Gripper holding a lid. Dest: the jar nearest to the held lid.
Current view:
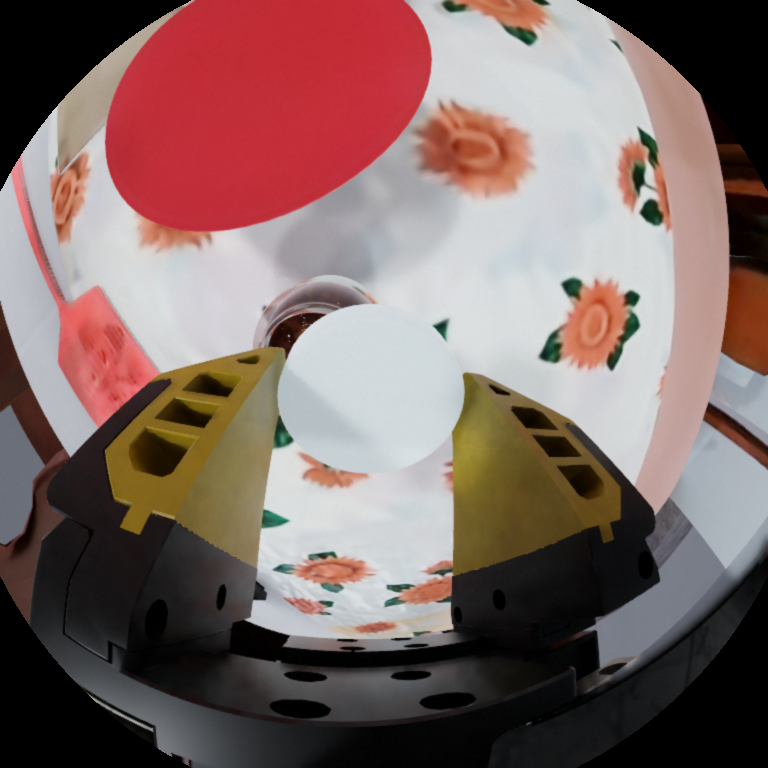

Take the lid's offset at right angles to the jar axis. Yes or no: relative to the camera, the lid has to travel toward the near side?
No
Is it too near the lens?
Yes
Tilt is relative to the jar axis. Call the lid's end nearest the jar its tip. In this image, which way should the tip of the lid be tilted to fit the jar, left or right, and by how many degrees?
Right, 1.5 degrees
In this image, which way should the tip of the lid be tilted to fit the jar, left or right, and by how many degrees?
Right, 1.5 degrees
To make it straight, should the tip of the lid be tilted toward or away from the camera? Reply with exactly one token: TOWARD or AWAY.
AWAY
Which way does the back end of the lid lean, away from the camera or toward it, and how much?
Away from the camera, 5.1 degrees.
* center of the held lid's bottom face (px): (370, 389)
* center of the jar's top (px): (313, 369)
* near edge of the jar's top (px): (322, 307)
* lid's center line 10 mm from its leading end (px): (372, 407)
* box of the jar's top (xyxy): [254, 307, 376, 422]
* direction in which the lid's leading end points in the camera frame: [-0.08, -0.52, 0.85]
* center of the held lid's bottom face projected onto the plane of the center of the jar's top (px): (368, 361)
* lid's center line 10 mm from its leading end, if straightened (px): (371, 405)
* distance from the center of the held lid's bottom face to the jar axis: 23 mm
